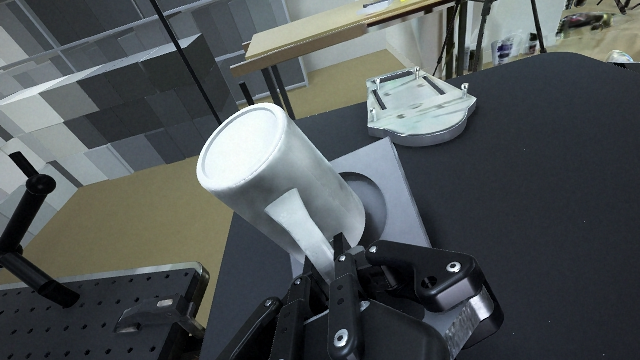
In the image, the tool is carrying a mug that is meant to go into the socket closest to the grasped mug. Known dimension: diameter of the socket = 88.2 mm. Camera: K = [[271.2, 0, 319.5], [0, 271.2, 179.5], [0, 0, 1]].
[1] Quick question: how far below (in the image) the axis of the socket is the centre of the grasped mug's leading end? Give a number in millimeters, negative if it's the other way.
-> 16.2
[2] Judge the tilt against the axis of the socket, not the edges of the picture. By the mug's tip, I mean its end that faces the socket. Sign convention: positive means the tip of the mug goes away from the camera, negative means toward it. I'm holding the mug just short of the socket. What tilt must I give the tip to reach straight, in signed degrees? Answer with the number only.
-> 6
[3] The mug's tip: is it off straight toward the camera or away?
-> Toward, by 6°.
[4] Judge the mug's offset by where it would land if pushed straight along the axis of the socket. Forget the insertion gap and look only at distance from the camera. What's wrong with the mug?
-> Too far from the camera.
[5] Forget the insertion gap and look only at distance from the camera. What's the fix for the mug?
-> Move it toward the camera.
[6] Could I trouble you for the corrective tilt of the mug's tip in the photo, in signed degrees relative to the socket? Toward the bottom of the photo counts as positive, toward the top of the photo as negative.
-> -12°
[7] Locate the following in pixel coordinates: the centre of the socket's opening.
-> (342, 213)
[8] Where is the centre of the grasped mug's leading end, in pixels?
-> (324, 223)
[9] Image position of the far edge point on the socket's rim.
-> (308, 198)
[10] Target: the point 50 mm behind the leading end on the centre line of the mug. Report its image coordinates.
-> (298, 198)
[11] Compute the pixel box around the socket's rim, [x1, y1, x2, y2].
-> [304, 171, 386, 259]
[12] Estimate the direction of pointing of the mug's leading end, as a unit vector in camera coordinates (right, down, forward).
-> [0.44, 0.52, 0.73]
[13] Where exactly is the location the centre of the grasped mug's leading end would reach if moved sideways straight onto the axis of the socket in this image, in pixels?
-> (338, 211)
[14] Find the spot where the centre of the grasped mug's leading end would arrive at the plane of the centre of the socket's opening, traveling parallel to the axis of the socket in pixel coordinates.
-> (328, 225)
